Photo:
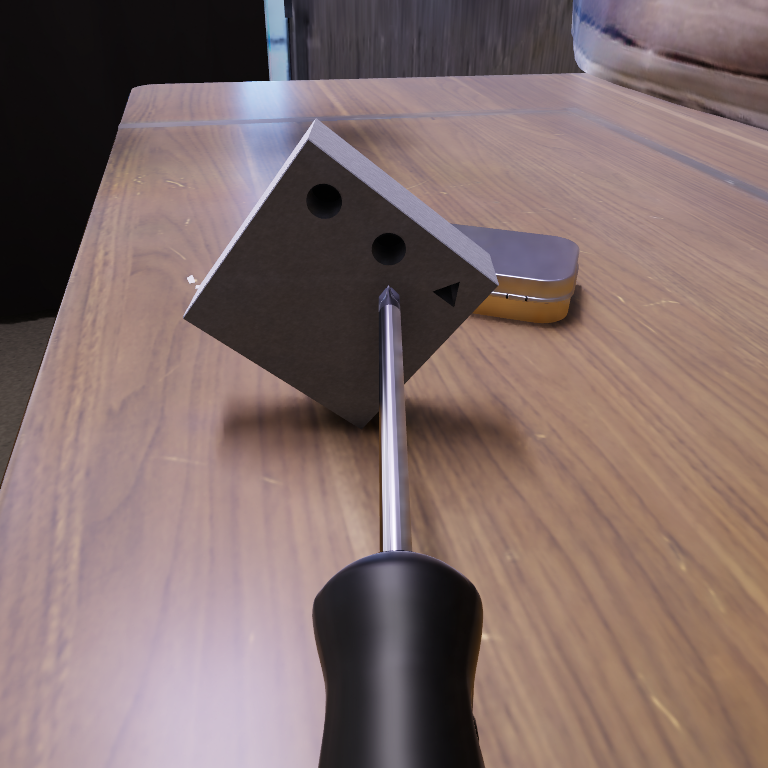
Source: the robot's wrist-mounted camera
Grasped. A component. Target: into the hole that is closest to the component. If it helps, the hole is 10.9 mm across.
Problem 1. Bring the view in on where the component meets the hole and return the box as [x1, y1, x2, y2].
[310, 200, 460, 350]
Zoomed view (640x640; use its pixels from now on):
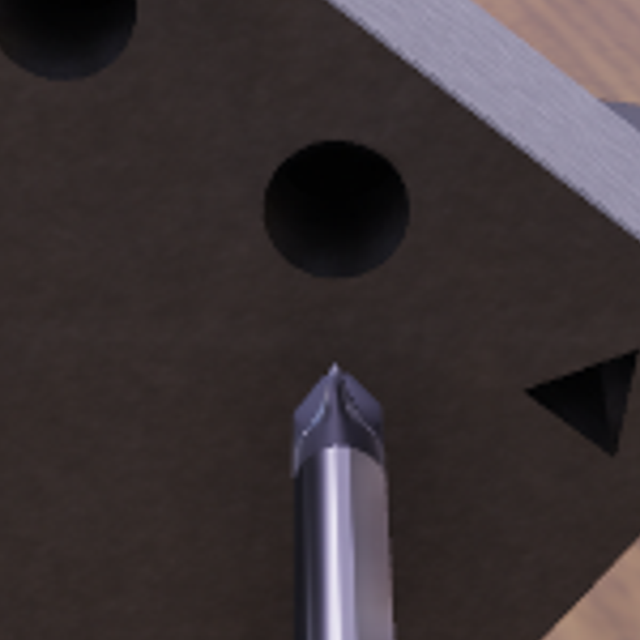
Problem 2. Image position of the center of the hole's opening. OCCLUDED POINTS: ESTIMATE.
x=336, y=210
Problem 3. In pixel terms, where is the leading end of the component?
x=336, y=376
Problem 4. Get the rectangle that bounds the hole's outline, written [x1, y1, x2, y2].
[262, 140, 409, 278]
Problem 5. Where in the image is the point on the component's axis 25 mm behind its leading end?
x=341, y=582
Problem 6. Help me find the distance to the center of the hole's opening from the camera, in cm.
22.5 cm
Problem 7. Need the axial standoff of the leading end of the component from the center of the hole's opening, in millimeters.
23.9 mm
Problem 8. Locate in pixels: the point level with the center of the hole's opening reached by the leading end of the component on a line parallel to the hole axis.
x=337, y=239
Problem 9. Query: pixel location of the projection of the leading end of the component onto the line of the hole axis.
x=335, y=345
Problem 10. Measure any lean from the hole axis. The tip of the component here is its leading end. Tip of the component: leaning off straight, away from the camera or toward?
Toward
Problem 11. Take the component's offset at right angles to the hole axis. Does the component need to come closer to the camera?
Yes.
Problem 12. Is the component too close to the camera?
No.
